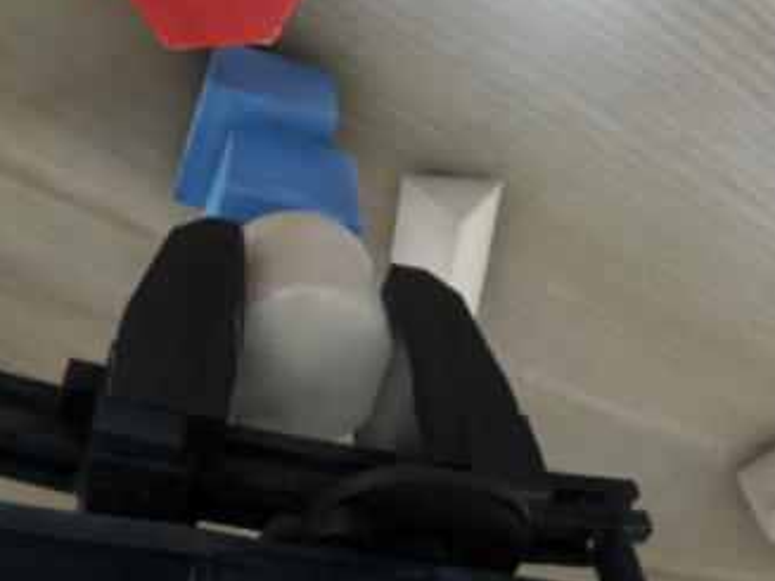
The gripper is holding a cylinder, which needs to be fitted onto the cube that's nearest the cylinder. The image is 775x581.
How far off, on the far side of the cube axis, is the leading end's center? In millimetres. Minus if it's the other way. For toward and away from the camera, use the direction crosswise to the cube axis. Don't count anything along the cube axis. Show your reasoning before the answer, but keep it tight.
Leading end at [293, 282], cube at [272, 267]
Gap along the axis ≈ 8.2 mm
Pushed straight on, it lands at [293, 257]
Its miss has a component of 9.7 px to the near side
Scale that way ≈ 4.4 px/mm
Offset = 9.7 / 4.4 = 2.2 mm
Answer: -2.2
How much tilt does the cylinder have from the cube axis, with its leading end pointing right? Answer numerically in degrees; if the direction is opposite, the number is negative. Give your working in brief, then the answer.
Leading end at [293, 282]
30 mm back along its center line: [302, 369]
If it were straight, that would be at [293, 389]
The difference has a component of 8.8 px right
At about 6.53 px/mm, that's 8.8 / 6.53 = 1.3 mm
Its rear end leans asin(1.3 / 30) = 2° that way, so its leading end points left
Answer: -2
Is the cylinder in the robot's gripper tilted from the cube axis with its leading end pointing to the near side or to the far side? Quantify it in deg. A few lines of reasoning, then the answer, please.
Leading end at [293, 282]
30 mm back along its center line: [302, 369]
If it were straight, that would be at [293, 389]
The difference has a component of 18.6 px to the near side
At about 4.91 px/mm, that's 18.6 / 4.91 = 3.8 mm
Its rear end leans asin(3.8 / 30) = 7° that way, so its leading end points to the far side
Answer: far side, 7°
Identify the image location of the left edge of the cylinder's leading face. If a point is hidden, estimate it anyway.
[213, 281]
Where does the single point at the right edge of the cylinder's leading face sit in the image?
[372, 281]
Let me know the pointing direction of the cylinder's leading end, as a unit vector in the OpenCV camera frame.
[-0.08, -0.26, 0.96]
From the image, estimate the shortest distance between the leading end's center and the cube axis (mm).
4.5 mm
